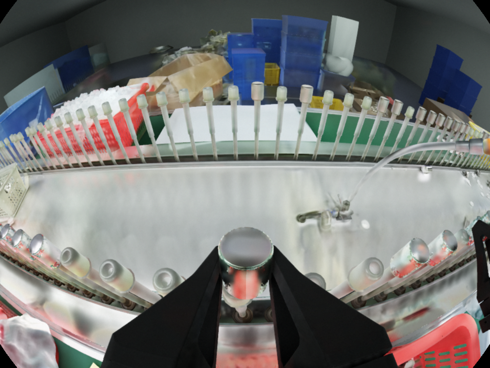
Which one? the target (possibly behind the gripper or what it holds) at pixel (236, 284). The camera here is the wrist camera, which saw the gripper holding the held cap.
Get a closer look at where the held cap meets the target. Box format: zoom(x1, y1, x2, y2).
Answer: zoom(180, 230, 280, 330)
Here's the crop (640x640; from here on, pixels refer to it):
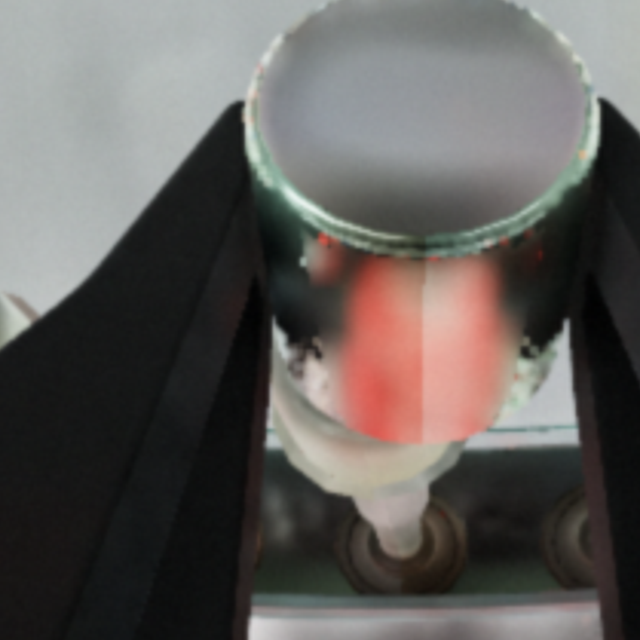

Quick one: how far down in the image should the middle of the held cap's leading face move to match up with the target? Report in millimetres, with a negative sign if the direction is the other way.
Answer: -1

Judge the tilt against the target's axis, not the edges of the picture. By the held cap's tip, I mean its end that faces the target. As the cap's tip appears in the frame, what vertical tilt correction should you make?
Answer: Tip tilted up

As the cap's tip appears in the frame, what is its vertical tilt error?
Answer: Tip tilted down

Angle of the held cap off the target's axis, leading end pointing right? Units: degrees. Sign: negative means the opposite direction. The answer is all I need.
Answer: 0

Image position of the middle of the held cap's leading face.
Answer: (419, 317)

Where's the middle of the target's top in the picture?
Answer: (363, 350)

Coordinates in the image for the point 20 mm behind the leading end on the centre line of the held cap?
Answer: (420, 195)

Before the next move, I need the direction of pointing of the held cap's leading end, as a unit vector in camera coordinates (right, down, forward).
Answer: [0.00, 0.83, 0.56]

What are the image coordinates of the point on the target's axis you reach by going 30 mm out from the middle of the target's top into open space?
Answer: (347, 266)

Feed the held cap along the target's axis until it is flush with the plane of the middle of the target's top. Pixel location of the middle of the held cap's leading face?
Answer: (419, 355)
